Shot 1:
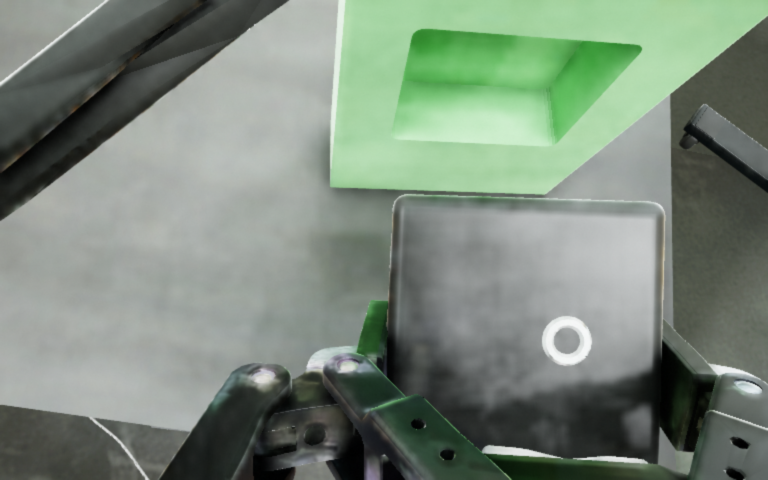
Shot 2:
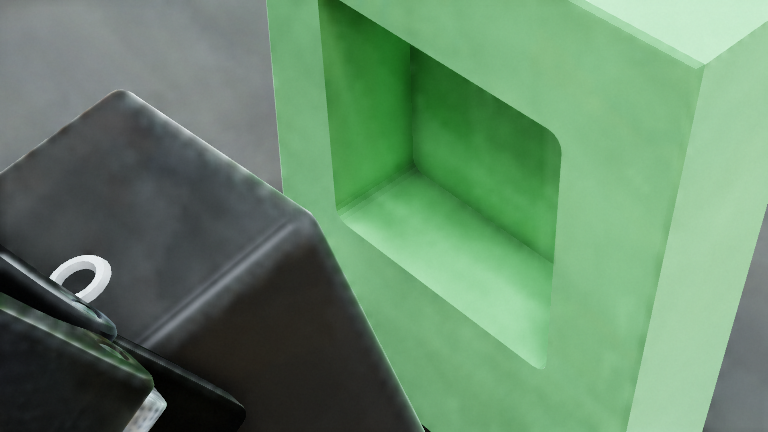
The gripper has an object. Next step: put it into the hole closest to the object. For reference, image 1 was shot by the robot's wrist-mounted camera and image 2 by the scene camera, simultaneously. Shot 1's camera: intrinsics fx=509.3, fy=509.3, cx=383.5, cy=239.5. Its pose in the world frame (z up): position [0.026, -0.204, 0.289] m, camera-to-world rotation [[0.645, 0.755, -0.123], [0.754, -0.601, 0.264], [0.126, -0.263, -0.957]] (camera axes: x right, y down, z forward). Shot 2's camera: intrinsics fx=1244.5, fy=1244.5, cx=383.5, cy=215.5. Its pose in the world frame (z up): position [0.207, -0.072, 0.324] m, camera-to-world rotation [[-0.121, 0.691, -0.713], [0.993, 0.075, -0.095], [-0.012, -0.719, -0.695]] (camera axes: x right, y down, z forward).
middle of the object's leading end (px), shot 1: (510, 210)
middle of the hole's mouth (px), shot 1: (498, 99)
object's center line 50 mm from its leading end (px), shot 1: (506, 359)
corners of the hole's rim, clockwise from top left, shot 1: (415, 27), (655, 46), (552, 146), (383, 138)
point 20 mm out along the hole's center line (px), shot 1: (502, 148)
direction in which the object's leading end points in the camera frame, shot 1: [0.04, -1.00, 0.05]
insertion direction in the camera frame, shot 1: [-0.01, -0.96, 0.26]
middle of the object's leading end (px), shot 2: (277, 261)
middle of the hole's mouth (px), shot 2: (432, 183)
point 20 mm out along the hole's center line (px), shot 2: (370, 225)
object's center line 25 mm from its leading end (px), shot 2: (187, 335)
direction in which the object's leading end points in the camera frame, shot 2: [0.73, -0.61, 0.31]
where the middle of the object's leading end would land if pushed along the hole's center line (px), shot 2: (429, 162)
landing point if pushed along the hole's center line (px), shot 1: (500, 90)
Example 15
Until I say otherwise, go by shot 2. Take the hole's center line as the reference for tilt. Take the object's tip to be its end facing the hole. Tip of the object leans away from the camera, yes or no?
No
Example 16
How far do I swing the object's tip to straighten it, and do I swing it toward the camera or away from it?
11°, away from the camera
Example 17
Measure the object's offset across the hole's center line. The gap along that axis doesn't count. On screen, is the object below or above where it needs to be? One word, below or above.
above
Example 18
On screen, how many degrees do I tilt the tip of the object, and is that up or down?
6°, down
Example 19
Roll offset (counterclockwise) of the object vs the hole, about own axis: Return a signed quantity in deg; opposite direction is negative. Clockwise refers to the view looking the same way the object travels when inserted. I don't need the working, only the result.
11
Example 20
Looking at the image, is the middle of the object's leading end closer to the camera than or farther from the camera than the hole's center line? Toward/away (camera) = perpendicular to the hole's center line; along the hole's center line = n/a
closer
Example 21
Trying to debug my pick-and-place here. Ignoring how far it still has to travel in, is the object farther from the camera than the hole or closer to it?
Closer
